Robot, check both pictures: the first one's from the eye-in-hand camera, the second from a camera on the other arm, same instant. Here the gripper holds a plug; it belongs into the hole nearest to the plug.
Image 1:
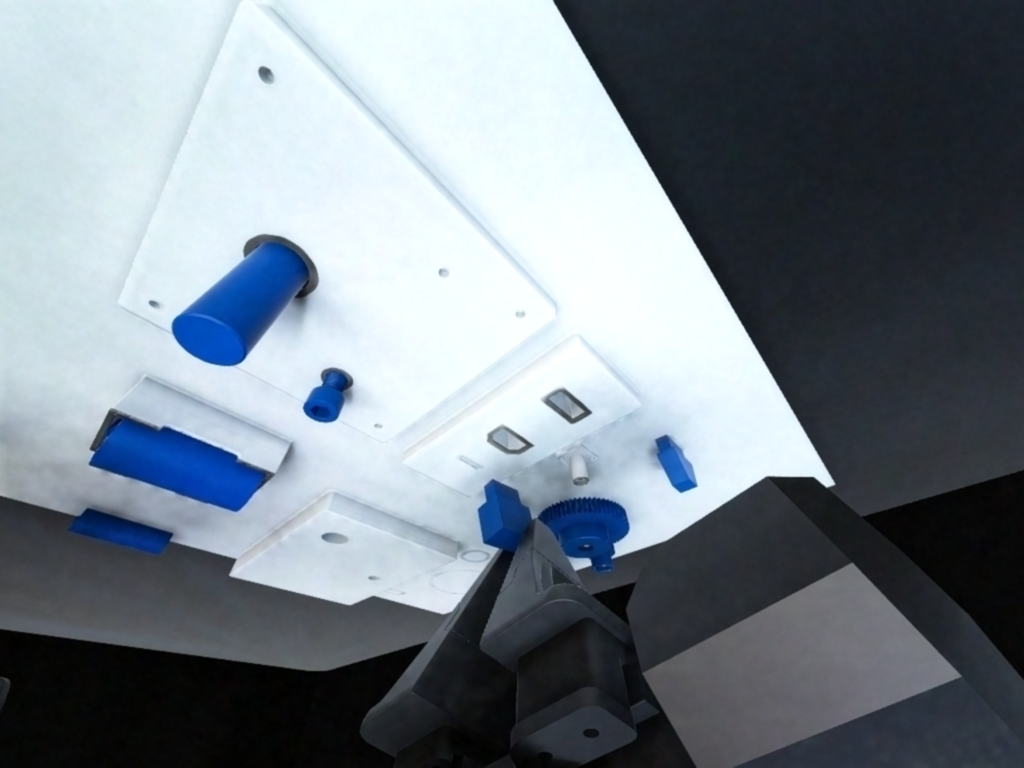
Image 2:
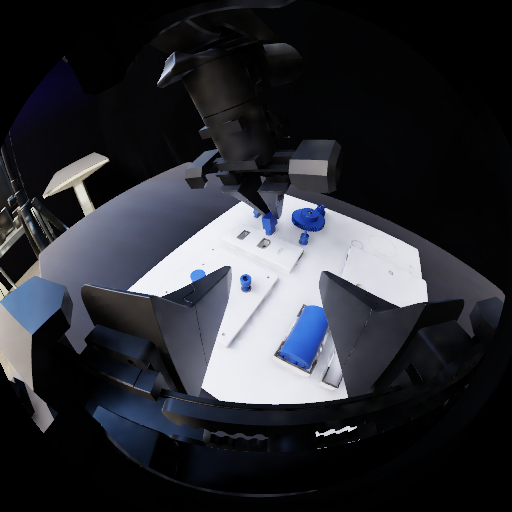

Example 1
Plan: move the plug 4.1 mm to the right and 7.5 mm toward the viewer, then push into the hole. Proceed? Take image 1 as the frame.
Not yet. Tilt the plug's tail end 11° to the left and 7° away from the viewer, pivoting on its leading end. Then make that move, and push it straight in.

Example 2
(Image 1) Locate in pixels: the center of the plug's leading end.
(499, 489)

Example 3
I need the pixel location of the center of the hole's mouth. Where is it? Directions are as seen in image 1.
(508, 441)

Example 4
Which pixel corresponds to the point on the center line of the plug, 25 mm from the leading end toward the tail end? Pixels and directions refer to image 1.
(510, 538)

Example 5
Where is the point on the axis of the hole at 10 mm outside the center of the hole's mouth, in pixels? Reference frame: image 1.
(508, 458)

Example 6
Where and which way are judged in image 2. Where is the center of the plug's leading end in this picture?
(271, 232)

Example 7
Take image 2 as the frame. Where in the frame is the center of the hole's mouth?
(264, 243)

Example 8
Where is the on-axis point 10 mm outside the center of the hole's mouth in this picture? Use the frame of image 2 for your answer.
(264, 238)

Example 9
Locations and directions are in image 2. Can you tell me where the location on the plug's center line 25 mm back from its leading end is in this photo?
(269, 216)

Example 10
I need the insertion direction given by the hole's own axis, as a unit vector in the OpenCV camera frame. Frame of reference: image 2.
[-0.03, 0.71, 0.71]

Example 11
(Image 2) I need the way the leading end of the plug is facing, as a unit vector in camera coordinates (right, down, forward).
[0.14, 0.81, 0.58]

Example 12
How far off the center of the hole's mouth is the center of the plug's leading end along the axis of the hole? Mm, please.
22.4 mm

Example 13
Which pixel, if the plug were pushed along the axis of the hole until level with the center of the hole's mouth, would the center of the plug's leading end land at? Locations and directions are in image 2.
(270, 244)

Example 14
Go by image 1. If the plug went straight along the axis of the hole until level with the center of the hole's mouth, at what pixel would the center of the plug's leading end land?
(500, 450)
